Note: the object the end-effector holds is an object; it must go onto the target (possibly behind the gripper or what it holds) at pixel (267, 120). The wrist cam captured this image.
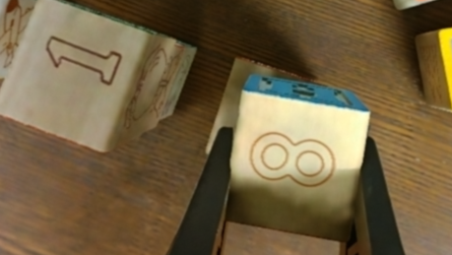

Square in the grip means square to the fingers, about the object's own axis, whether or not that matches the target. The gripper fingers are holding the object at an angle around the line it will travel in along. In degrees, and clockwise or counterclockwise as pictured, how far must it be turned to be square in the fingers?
5.3 degrees, counterclockwise

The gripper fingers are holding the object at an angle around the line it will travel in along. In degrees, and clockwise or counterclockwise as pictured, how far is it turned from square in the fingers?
5.3 degrees, clockwise

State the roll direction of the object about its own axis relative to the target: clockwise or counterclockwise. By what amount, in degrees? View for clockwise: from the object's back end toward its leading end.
counterclockwise, 8.0 deg

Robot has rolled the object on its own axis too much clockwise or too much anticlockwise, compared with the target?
anticlockwise

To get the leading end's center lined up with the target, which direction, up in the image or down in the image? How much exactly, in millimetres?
up, 3 mm

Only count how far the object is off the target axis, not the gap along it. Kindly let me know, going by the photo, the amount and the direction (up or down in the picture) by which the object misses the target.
Down, 3 mm

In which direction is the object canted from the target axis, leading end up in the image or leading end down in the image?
up

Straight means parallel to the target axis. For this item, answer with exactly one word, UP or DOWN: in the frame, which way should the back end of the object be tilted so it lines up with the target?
UP

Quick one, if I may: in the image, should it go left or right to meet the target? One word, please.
left

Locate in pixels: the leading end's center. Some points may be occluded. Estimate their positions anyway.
(292, 133)

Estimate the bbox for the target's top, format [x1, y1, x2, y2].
[204, 55, 329, 187]

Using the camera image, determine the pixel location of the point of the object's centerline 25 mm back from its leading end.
(295, 160)

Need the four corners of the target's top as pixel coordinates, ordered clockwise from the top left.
(236, 55), (329, 85), (299, 187), (204, 155)

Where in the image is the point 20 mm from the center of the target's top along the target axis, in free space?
(265, 128)

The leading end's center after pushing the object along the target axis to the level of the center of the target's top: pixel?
(292, 132)

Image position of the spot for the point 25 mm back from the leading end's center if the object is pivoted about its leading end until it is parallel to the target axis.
(296, 148)
